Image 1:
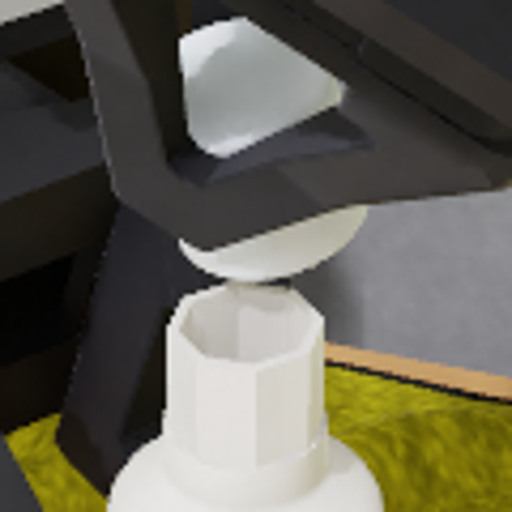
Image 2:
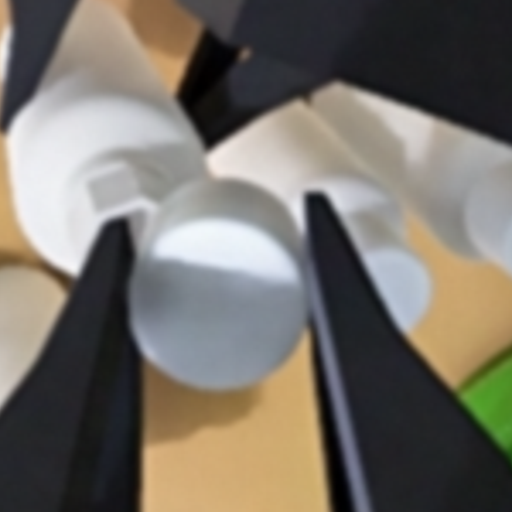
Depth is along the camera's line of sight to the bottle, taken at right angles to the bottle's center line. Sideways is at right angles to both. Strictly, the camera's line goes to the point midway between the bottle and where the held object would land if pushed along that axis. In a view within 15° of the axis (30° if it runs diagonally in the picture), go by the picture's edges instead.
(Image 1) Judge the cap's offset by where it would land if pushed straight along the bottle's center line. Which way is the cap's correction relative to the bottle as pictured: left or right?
Left
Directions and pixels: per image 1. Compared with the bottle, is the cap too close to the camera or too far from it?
Too far
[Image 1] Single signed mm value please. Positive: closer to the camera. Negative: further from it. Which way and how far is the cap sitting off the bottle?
-11.6
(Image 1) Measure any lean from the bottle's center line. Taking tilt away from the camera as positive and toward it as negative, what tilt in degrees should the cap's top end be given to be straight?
+9°
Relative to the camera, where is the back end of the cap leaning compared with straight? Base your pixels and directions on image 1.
Toward the camera
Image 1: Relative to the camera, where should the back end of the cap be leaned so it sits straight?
Away from the camera
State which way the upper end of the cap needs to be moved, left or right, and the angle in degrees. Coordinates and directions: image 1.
Right, 13 degrees
